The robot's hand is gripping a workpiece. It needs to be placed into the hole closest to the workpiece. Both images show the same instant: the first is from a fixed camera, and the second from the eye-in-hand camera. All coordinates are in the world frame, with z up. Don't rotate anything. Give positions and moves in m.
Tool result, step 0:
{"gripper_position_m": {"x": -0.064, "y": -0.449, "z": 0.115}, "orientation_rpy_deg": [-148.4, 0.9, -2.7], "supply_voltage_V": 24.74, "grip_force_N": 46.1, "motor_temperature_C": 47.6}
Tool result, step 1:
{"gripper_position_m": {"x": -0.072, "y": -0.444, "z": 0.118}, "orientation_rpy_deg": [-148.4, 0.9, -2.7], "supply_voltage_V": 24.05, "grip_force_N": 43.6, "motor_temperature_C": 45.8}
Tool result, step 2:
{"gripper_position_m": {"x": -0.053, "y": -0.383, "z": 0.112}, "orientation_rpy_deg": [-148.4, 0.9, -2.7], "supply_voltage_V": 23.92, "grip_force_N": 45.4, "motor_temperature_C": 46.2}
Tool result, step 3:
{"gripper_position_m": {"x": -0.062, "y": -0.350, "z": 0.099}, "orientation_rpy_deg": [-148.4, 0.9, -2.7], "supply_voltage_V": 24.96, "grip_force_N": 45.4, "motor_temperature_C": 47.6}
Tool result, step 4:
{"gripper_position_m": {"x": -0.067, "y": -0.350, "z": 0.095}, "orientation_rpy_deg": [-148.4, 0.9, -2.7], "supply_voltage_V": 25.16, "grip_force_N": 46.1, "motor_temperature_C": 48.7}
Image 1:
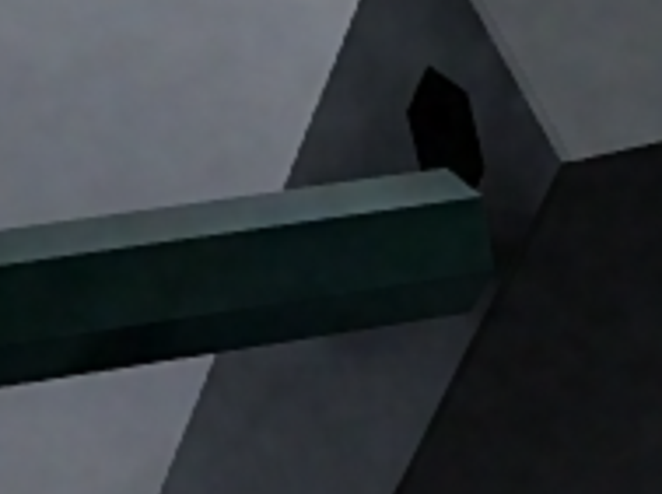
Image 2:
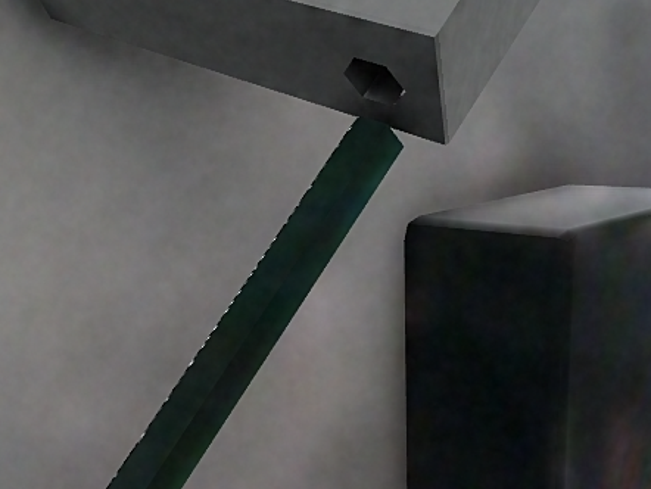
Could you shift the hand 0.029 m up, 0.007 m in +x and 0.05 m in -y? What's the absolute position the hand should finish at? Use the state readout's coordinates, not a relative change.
{"x": -0.060, "y": -0.400, "z": 0.124}

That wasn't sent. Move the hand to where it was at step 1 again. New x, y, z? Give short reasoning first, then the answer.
Now at {"x": -0.067, "y": -0.350, "z": 0.095}
Move by {"x": -0.005, "y": -0.094, "z": 0.023}
x: -0.067 - 0.005 = -0.072
y: -0.350 - 0.094 = -0.444
z: 0.095 + 0.023 = 0.118
Answer: {"x": -0.072, "y": -0.444, "z": 0.118}
